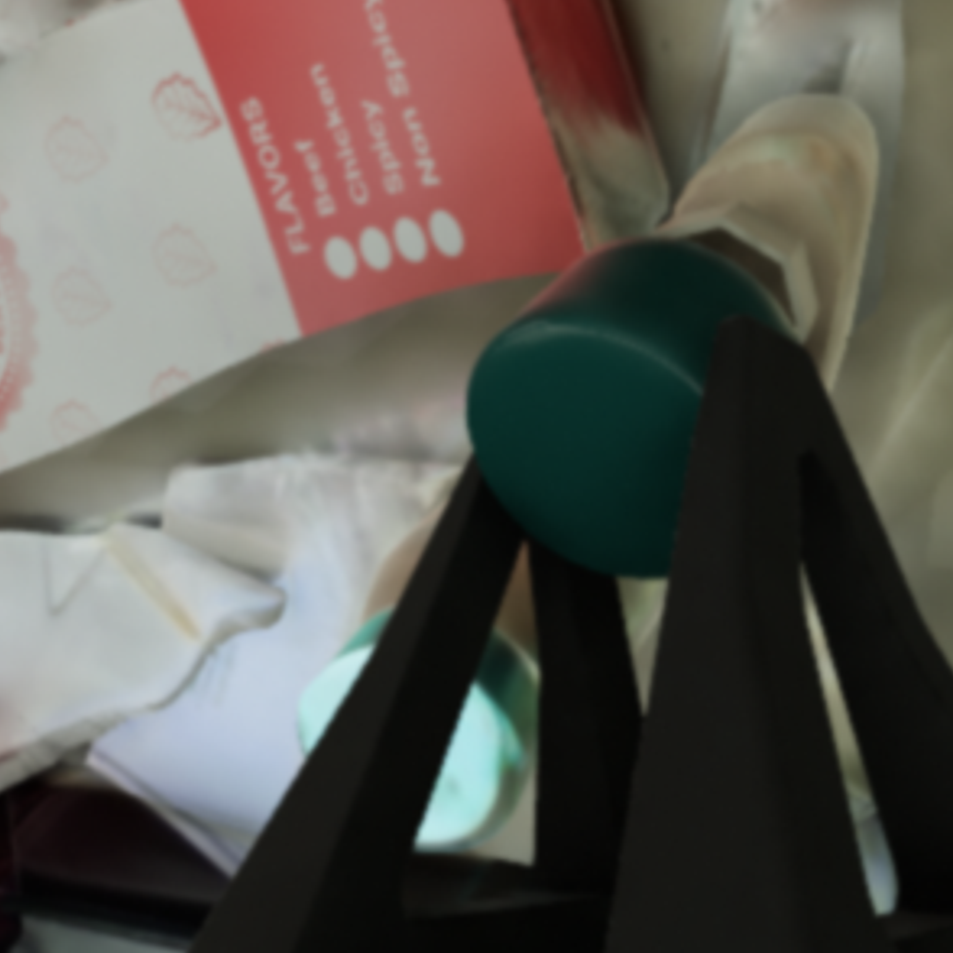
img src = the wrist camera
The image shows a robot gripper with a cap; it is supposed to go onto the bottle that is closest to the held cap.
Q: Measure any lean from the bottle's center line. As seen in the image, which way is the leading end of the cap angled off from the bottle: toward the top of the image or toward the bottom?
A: top

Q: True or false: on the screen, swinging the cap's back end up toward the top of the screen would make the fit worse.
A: False

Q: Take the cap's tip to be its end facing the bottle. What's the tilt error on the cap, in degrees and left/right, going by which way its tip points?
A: 10.1° right

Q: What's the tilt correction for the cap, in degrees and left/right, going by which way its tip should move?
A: 10.1° left

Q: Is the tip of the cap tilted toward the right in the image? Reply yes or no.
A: yes
